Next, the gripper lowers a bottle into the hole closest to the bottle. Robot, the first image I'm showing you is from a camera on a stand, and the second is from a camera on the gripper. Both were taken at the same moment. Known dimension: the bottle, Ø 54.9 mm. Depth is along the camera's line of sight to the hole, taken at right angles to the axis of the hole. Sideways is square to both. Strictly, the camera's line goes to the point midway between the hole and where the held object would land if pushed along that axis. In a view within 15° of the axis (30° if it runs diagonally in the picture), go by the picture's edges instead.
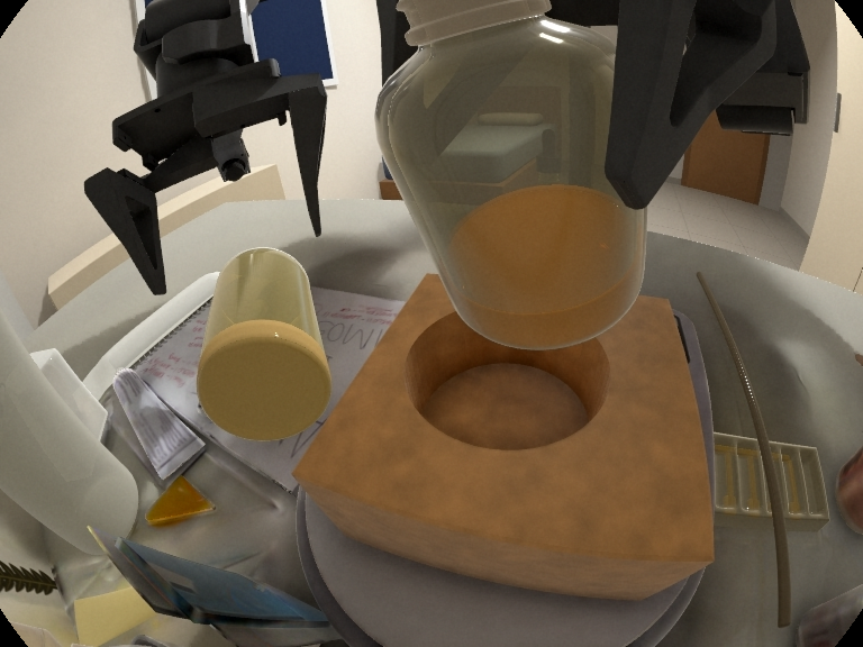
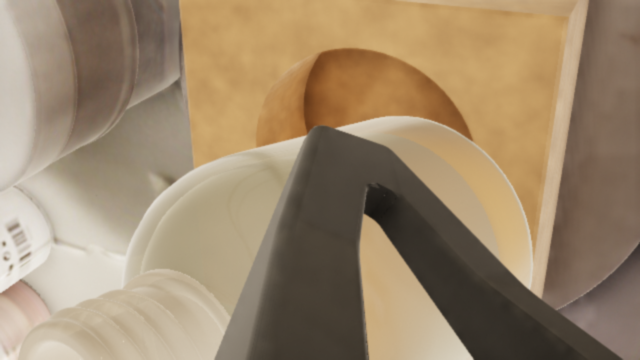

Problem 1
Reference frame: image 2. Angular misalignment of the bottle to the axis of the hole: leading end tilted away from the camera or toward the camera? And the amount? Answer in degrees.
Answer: away, 1 degree

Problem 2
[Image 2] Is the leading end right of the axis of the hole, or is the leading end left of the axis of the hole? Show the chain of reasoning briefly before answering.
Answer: Leading end at (416, 239), hole at (360, 164)
Gap along the axis ≈ 16.3 mm
Pushed straight in, it lands at (437, 206)
Its miss has a component of 86.8 px right
Scale that way ≈ 4.26 px/mm
Offset = 86.8 / 4.26 = 20.4 mm
=> right

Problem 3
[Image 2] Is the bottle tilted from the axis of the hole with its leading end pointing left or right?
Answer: right

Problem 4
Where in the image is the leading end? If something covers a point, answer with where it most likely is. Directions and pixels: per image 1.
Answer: (545, 275)

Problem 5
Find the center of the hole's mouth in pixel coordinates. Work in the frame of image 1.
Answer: (507, 360)

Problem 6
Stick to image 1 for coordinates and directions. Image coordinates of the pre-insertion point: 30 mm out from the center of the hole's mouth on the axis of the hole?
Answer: (509, 260)

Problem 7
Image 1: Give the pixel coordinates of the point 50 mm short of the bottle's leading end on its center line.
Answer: (504, 99)

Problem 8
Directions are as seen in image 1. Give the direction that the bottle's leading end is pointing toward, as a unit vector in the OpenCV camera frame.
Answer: [0.35, 0.63, 0.69]

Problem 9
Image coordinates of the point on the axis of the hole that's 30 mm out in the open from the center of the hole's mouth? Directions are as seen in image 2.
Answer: (308, 221)

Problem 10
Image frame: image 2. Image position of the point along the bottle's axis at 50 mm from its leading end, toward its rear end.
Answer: (260, 320)

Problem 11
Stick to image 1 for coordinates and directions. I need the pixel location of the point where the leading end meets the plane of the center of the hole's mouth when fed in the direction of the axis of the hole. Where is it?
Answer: (542, 321)
